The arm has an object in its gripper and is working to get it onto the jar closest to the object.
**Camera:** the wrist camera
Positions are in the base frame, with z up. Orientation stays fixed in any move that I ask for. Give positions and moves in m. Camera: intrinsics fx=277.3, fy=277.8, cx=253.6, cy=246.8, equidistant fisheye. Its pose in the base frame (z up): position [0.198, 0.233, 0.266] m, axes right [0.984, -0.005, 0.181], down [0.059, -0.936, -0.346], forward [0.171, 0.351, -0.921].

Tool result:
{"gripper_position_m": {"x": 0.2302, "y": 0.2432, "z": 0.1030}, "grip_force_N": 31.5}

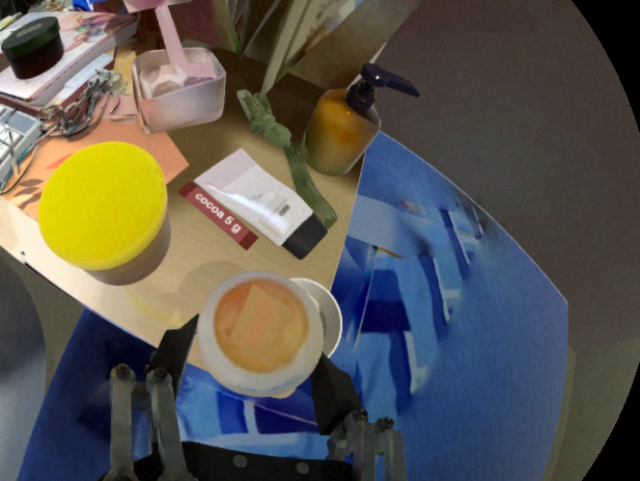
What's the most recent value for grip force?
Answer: 31.5 N
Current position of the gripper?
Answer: {"x": 0.2302, "y": 0.2432, "z": 0.1030}
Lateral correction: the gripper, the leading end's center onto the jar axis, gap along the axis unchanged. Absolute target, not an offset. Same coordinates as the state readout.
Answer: {"x": 0.2620, "y": 0.2516, "z": 0.1030}
